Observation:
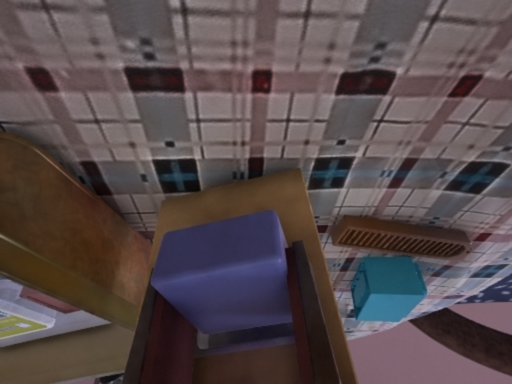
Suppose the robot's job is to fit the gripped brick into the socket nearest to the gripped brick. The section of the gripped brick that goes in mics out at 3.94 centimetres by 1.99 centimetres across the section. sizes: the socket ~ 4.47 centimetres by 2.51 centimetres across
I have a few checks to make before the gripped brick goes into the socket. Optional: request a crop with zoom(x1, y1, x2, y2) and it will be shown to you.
zoom(130, 180, 320, 370)
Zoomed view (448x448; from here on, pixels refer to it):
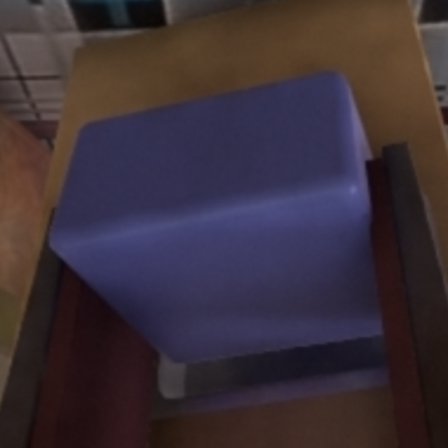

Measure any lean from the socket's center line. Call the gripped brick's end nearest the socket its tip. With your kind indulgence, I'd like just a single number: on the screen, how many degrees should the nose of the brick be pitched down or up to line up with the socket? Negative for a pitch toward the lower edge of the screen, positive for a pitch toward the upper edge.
+6°

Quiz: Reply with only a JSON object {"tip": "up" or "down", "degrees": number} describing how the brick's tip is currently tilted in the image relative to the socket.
{"tip": "down", "degrees": 6}

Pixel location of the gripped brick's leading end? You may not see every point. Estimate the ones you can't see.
[285, 291]

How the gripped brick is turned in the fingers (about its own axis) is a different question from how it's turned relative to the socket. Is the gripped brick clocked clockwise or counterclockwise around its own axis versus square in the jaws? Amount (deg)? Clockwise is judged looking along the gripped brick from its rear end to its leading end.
0 deg

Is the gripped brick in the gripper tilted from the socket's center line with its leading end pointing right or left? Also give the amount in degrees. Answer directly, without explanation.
Right, 1 deg

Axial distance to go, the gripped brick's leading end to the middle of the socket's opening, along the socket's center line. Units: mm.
2.3 mm

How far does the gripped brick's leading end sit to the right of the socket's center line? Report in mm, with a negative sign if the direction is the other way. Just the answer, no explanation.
+0.5

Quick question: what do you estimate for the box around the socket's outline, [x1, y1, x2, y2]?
[156, 205, 434, 400]

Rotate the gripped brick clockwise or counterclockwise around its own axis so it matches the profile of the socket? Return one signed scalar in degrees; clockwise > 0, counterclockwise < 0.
-1

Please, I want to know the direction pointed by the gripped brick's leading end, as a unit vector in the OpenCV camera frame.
[0.26, 0.71, 0.65]

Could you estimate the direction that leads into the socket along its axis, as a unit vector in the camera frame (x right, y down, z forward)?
[0.25, 0.64, 0.73]

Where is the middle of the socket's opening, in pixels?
[286, 298]

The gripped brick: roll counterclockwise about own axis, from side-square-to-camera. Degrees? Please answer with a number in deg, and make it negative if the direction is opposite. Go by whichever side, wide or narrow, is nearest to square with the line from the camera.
-29

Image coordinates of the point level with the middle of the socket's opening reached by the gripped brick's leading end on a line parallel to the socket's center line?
[289, 295]

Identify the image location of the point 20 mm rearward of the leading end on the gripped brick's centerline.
[247, 229]
